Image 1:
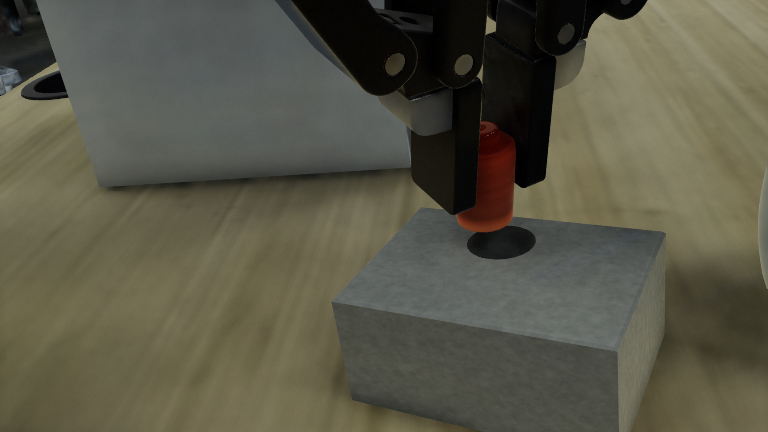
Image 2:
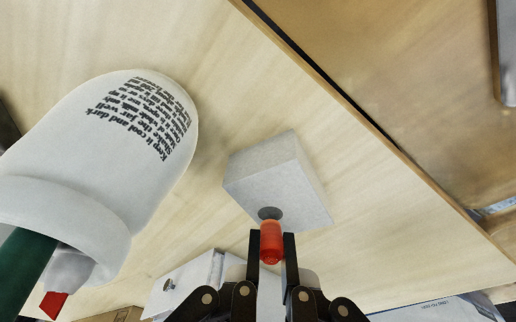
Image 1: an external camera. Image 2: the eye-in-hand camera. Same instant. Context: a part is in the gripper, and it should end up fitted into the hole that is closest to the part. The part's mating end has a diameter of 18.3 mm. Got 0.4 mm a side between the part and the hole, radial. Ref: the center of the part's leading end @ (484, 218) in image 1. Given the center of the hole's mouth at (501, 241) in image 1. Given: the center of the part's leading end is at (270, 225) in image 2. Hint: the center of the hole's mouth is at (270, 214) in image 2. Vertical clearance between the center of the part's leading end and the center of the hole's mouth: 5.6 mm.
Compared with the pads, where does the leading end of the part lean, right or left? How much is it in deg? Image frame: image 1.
1 degree right
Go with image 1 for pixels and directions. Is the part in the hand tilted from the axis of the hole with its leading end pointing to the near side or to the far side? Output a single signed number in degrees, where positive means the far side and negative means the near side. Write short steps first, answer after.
If it were straight, the part would be seen about 62° from end-on
It's seen about 59° from end-on
Its rear end leans 62 - 59 = 3° to the near side, so its leading end points to the far side
Answer: 3
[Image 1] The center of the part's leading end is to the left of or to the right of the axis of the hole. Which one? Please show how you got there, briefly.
Leading end at (484, 218), hole at (501, 241)
Gap along the axis ≈ 5.6 mm
Pushed straight in, it lands at (486, 235)
Its miss has a component of 13.7 px left
Scale that way ≈ 3.56 px/mm
Offset = 13.7 / 3.56 = 3.8 mm
Answer: Left
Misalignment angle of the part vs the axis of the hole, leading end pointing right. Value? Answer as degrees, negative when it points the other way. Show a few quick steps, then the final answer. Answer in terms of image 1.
Leading end at (484, 218)
20 mm back along its center line: (480, 155)
If it were straight, that would be at (478, 153)
The difference has a component of 2.1 px right
At about 3.72 px/mm, that's 2.1 / 3.72 = 0.6 mm
Its rear end leans asin(0.6 / 20) = 2° that way, so its leading end points left
Answer: -2
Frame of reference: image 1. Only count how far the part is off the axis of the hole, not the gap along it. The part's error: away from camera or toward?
Away from the camera.
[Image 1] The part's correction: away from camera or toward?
Toward the camera.
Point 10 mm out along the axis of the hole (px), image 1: (498, 210)
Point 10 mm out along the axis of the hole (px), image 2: (270, 226)
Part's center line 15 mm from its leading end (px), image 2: (270, 243)
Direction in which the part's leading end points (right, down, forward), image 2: [0.04, -0.60, 0.80]
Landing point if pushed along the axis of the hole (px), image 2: (270, 218)
